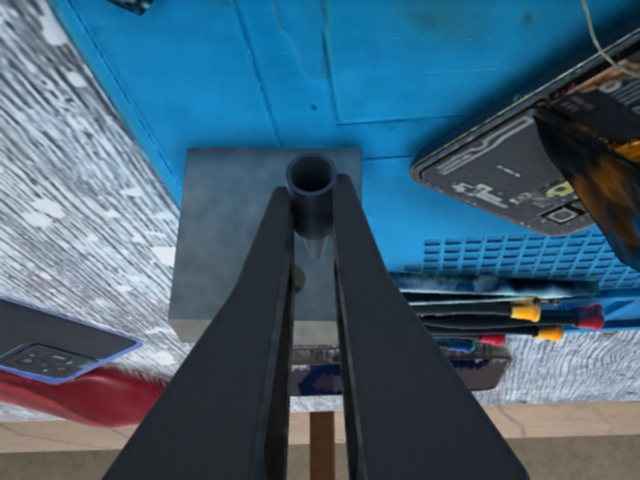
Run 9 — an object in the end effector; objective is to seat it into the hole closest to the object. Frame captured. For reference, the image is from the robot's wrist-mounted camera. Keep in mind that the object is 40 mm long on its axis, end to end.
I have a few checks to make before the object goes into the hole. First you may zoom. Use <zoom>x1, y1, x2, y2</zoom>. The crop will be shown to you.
<zoom>230, 160, 420, 350</zoom>
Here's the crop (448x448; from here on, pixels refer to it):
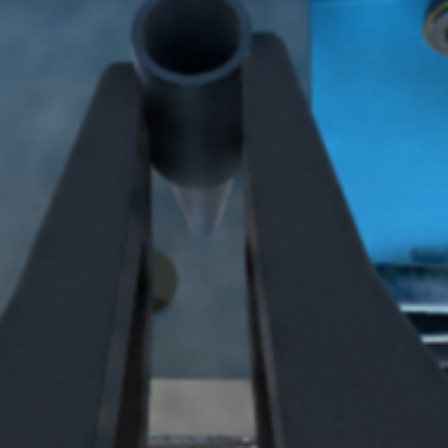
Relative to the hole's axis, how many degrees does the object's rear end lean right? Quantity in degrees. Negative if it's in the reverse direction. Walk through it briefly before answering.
Leading end at [204, 225]
30 mm back along its center line: [198, 88]
If it were straight, that would be at [196, 87]
The difference has a component of 1.7 px right
At about 11.28 px/mm, that's 1.7 / 11.28 = 0.2 mm
Its rear end leans asin(0.2 / 30) = 0° that way
Answer: 0
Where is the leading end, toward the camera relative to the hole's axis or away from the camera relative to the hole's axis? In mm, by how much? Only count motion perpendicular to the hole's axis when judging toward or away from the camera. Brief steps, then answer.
Leading end at [204, 225], hole at [137, 281]
Gap along the axis ≈ 24.2 mm
Pushed straight in, it lands at [209, 309]
Its miss has a component of 36.2 px toward the camera
Scale that way ≈ 7.87 px/mm
Offset = 36.2 / 7.87 = 4.6 mm
Answer: Toward, 4.6 mm
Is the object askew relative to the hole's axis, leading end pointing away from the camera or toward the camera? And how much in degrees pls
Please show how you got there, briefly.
If it were straight, the object would be seen about 24° from end-on
It's seen about 24° from end-on
Its rear end leans 24 - 24 = 0°
Answer: 0°
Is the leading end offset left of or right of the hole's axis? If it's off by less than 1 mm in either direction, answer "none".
Right
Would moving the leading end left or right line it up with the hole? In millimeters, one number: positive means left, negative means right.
8.1
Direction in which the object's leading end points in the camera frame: [0.01, 0.43, 0.90]
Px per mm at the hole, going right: 8.4
